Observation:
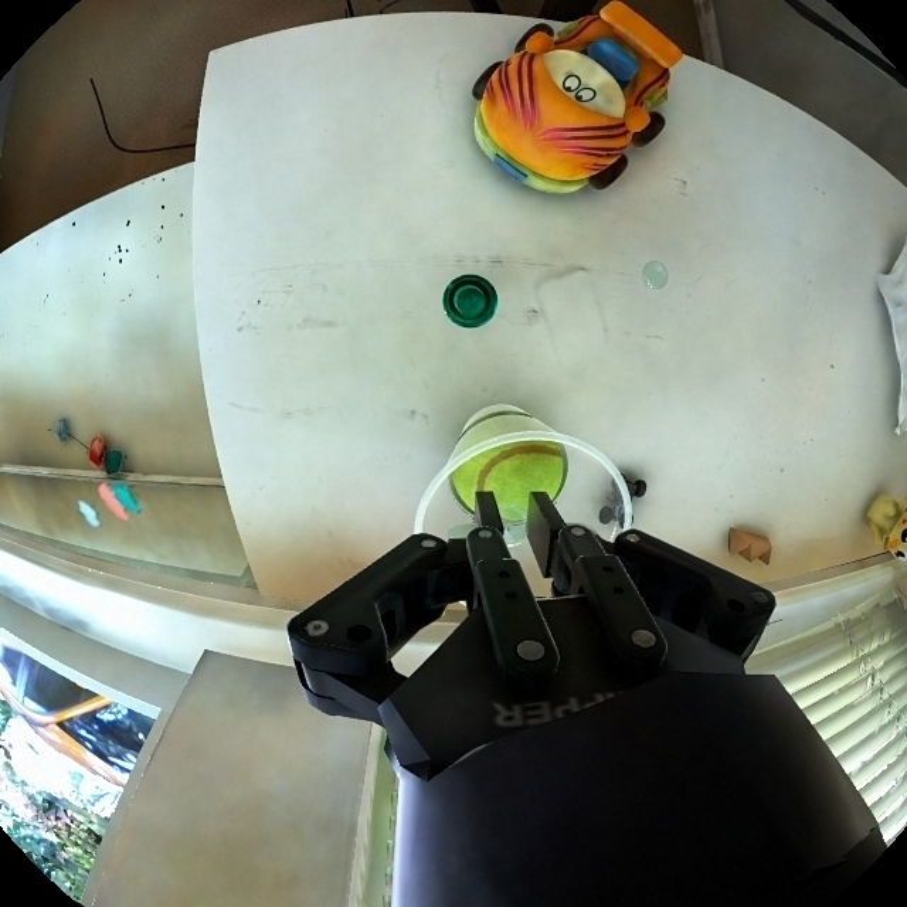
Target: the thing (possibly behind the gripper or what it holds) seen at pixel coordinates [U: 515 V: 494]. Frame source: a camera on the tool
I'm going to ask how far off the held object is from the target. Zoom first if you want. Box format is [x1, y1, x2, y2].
[450, 440, 600, 590]
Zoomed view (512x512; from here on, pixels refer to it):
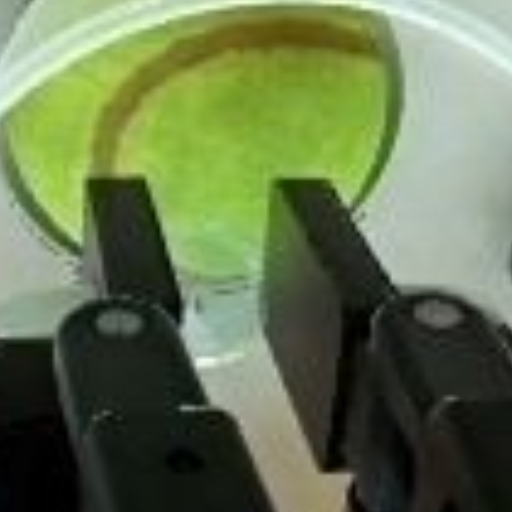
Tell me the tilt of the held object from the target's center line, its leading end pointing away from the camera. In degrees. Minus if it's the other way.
5
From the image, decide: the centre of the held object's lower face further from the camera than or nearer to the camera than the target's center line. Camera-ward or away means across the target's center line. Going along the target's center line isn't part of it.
Nearer
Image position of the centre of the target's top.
(221, 186)
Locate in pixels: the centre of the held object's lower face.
(195, 285)
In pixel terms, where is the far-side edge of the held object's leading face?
(210, 347)
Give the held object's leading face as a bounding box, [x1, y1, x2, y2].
[118, 217, 269, 350]
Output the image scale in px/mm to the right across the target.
6.7
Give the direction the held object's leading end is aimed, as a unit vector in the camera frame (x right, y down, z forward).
[-0.03, -0.33, 0.94]
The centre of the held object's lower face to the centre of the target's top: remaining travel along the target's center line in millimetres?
28.0 mm
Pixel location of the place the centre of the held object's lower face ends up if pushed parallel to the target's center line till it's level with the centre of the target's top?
(172, 180)
